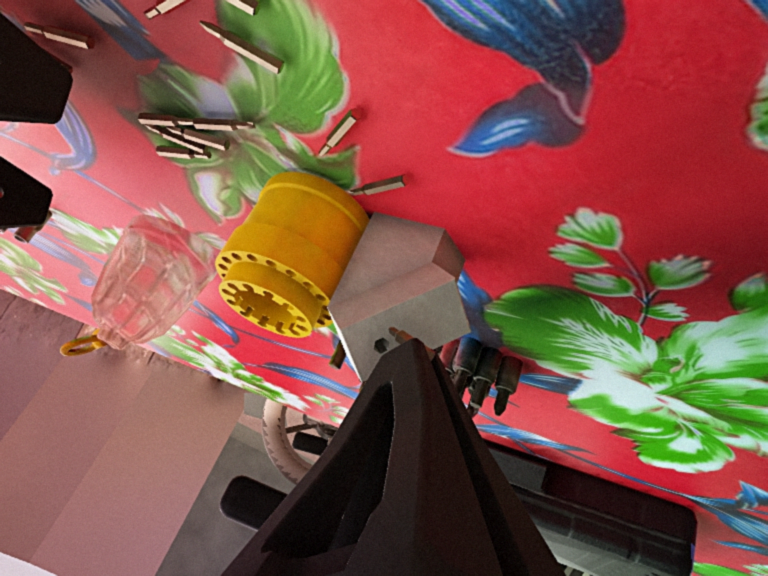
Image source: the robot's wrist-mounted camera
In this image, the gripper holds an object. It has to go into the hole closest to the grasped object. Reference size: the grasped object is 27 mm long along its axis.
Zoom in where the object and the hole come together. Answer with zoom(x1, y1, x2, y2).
zoom(350, 270, 450, 370)
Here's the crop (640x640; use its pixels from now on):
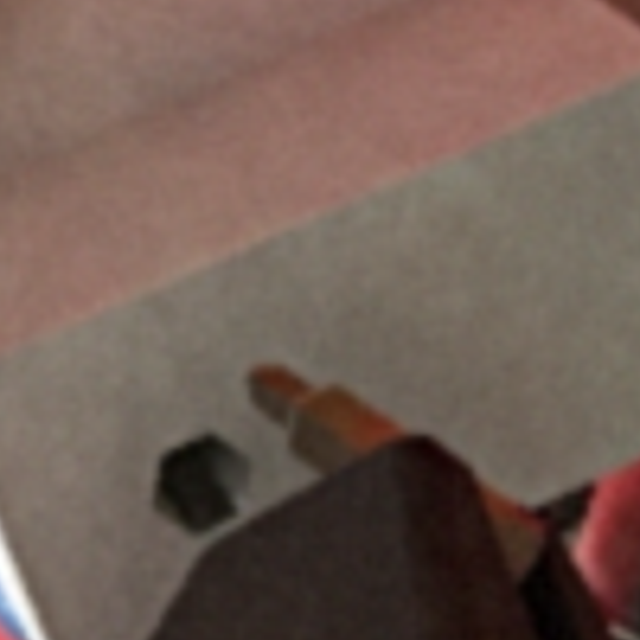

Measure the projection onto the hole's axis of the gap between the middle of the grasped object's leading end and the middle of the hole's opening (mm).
5 mm

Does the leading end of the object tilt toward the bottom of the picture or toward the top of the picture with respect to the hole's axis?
Down

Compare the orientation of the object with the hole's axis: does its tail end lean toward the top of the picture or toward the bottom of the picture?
Up

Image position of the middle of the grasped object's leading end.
x=254, y=376

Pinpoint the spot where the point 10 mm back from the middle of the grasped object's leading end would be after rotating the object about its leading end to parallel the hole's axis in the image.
x=317, y=454

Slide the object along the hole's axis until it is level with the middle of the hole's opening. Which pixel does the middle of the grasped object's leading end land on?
x=227, y=342

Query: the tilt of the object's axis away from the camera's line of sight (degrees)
29°

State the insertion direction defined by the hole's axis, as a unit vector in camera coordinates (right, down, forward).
[-0.28, -0.30, 0.91]

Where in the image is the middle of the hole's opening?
x=202, y=484

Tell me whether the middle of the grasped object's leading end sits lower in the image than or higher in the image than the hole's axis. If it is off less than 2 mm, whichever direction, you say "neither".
Higher

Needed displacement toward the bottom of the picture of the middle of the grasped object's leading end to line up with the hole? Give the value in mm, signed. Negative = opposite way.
8
